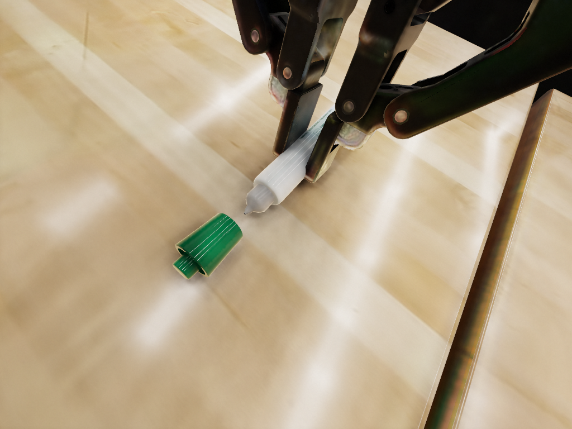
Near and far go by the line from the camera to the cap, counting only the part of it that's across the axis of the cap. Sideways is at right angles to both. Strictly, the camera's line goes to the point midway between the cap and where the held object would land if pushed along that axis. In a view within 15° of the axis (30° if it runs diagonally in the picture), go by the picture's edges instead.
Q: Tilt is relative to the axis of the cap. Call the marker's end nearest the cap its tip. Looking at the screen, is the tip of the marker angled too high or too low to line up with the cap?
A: Too low
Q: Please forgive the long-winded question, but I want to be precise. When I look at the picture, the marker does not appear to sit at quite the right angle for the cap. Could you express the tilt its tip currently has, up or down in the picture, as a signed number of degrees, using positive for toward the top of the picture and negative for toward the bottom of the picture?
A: -2°
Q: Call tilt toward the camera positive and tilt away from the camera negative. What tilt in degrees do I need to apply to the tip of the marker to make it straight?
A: +6°
